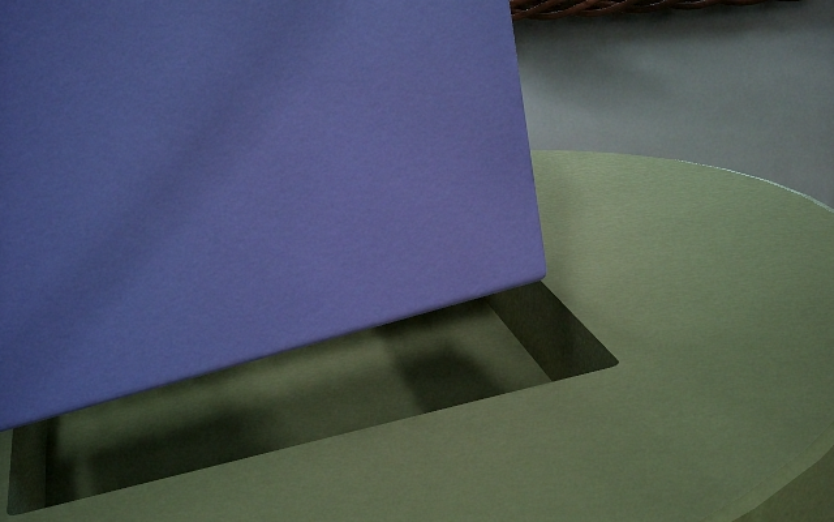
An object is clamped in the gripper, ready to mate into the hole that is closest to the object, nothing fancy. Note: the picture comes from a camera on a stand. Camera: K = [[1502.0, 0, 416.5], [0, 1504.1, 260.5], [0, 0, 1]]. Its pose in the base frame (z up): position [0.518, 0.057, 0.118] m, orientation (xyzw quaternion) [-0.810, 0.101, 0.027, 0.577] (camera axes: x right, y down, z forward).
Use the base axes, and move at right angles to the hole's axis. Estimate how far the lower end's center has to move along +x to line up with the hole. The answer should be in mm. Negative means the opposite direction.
5.5

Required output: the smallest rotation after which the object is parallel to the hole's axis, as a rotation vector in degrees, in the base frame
[0, 0, 0]

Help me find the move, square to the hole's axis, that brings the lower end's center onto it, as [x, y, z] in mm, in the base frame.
[5.5, 1.0, 0.0]

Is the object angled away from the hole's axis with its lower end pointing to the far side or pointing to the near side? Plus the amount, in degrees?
0°

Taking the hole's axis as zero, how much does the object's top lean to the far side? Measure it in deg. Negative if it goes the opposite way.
0

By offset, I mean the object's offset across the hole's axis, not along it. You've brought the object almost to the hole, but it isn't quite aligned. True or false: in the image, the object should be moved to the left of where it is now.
False

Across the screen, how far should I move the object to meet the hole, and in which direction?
5.5 mm to the right

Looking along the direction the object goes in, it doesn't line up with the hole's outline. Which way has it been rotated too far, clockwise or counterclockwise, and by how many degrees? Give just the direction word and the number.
counterclockwise 7

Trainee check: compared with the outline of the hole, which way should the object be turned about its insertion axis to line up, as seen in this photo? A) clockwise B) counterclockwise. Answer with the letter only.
A

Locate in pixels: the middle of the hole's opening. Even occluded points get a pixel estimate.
(280, 330)

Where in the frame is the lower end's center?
(222, 275)

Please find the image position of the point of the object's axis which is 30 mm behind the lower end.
(169, 31)

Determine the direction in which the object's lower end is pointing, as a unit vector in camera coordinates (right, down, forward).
[0.16, 0.93, 0.33]

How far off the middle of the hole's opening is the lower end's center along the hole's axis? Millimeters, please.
8.9 mm

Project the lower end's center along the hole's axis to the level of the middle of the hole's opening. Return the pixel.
(237, 342)
